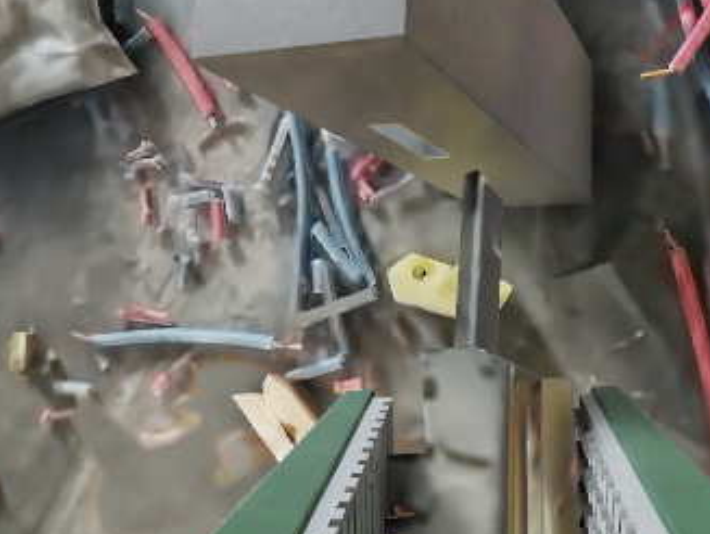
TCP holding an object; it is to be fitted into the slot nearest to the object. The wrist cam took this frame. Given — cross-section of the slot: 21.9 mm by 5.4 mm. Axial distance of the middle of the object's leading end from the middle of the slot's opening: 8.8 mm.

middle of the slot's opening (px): (413, 142)
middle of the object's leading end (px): (484, 187)
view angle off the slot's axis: 75.4°
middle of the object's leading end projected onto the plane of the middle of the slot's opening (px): (486, 139)
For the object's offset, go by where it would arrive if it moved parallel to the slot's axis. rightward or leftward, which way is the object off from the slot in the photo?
rightward
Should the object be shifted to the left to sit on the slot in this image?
Yes
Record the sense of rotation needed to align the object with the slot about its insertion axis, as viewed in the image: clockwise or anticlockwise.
anticlockwise
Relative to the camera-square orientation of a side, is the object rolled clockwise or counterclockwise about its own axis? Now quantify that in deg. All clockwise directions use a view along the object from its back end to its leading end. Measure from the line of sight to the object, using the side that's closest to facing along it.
15.3° counterclockwise
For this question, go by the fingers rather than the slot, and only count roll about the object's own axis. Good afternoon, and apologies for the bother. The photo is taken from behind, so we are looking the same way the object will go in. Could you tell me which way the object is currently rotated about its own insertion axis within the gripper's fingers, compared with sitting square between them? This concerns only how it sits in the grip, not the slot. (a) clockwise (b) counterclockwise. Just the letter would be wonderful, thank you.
b
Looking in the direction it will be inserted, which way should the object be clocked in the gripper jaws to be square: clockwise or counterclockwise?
Clockwise
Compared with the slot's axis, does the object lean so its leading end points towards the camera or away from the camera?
away
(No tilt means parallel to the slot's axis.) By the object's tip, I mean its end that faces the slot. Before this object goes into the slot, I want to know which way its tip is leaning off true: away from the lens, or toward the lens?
Away from the lens
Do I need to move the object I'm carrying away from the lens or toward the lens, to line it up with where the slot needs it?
I need to move it away from the lens.
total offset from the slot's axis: 14.1 mm
